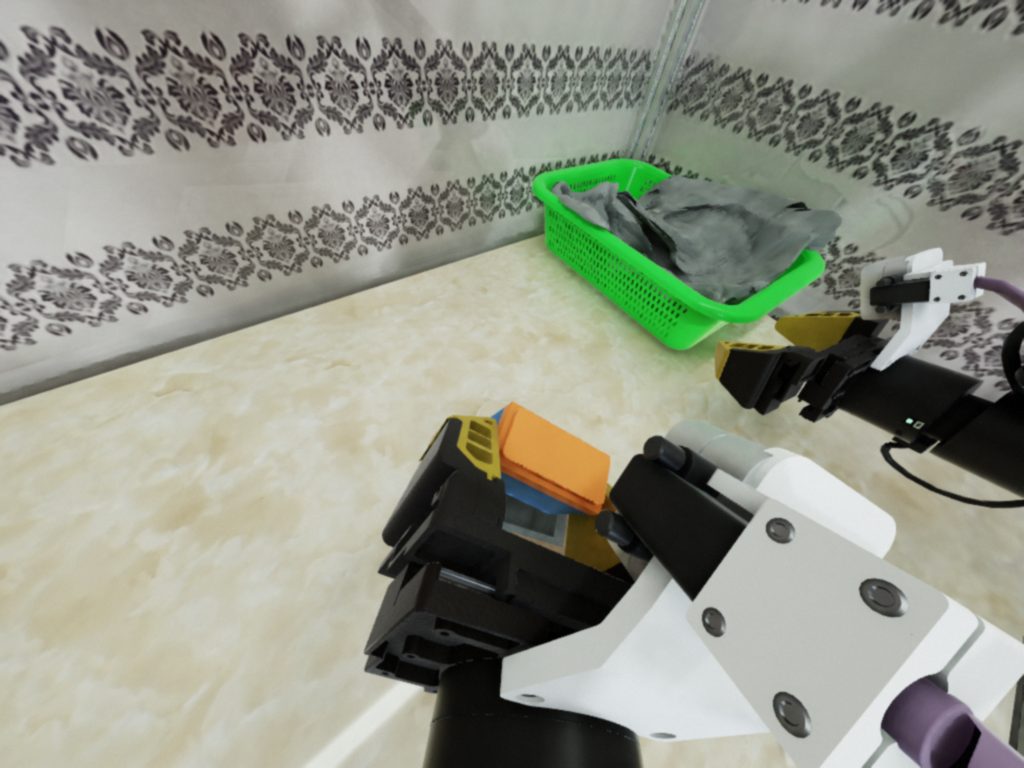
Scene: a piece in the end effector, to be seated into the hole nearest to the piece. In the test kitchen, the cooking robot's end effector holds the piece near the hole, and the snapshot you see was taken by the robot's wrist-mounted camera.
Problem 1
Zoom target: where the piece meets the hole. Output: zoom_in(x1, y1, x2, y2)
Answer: zoom_in(420, 330, 670, 580)
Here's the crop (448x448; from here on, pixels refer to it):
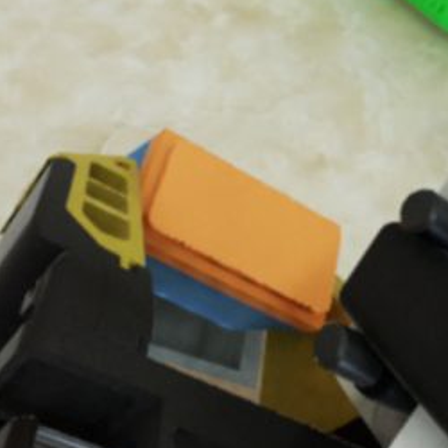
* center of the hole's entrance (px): (166, 288)
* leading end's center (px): (169, 249)
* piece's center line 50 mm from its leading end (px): (248, 227)
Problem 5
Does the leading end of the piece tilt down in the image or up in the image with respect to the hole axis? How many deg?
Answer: down, 1 degree
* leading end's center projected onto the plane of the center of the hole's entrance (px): (167, 249)
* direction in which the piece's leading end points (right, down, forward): [-0.43, 0.36, 0.83]
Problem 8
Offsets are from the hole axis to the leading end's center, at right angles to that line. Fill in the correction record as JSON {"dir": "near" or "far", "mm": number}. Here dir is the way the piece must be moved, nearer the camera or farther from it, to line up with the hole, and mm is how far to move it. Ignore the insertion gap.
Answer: {"dir": "near", "mm": 2.8}
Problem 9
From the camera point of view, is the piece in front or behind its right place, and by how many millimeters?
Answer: Behind, 2.8 mm
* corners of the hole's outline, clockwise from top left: (92, 205), (255, 267), (239, 371), (57, 314)
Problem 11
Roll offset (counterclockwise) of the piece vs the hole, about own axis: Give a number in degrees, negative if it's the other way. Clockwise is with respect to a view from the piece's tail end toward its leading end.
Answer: -6
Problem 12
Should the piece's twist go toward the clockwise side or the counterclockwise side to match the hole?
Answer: counterclockwise
